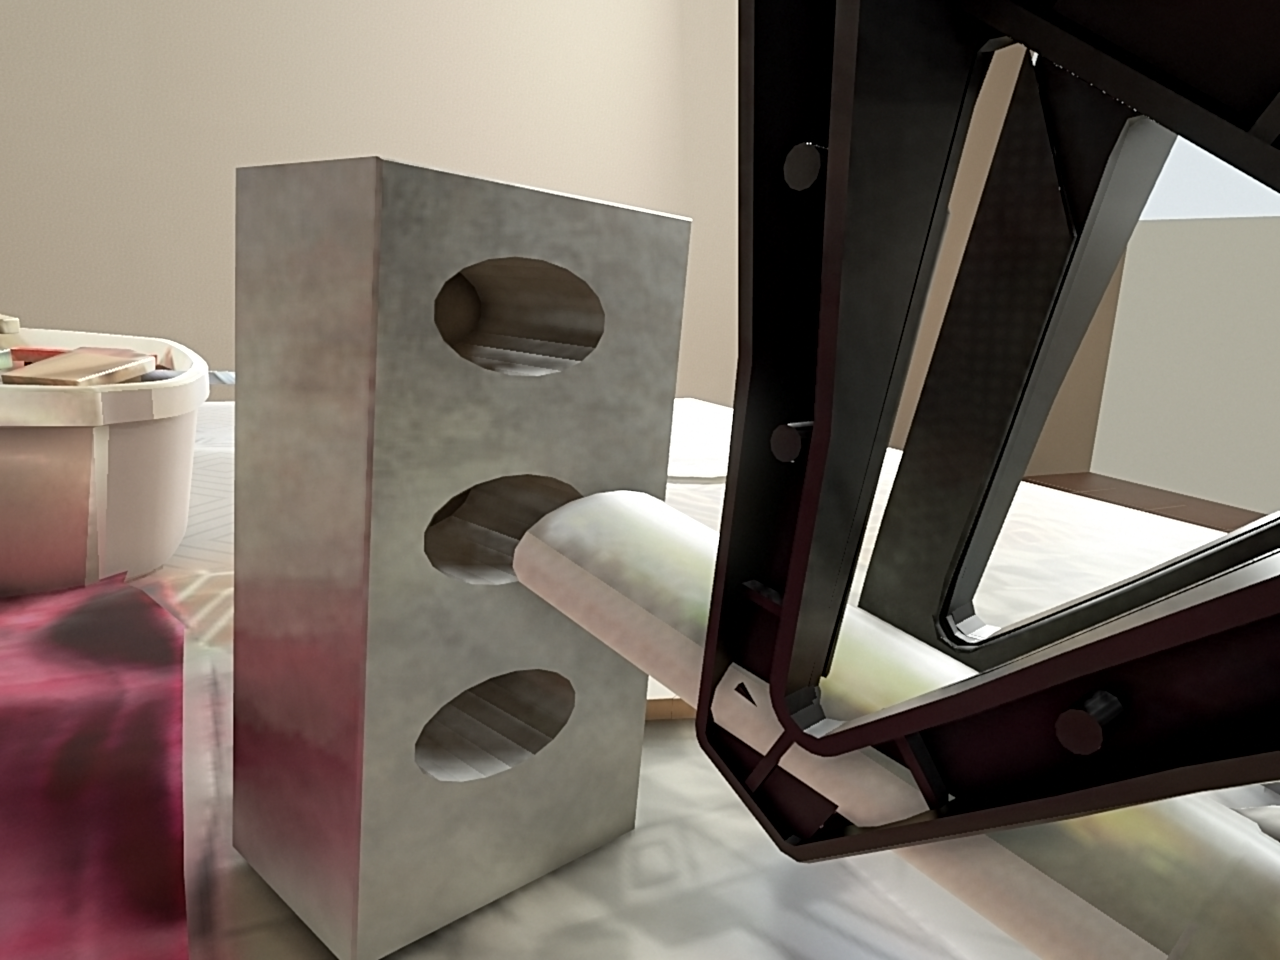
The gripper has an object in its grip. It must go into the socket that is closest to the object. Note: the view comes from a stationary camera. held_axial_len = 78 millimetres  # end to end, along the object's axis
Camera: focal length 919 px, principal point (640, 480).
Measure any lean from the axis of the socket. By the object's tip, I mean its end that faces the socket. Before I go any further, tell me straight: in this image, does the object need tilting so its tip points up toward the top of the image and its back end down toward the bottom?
No

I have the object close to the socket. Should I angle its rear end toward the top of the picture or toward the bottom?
Top

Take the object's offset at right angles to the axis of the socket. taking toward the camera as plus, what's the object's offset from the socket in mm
+1.3 mm

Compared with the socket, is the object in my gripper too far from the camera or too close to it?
It's too close to the camera.

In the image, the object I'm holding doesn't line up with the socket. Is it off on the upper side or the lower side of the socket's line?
upper
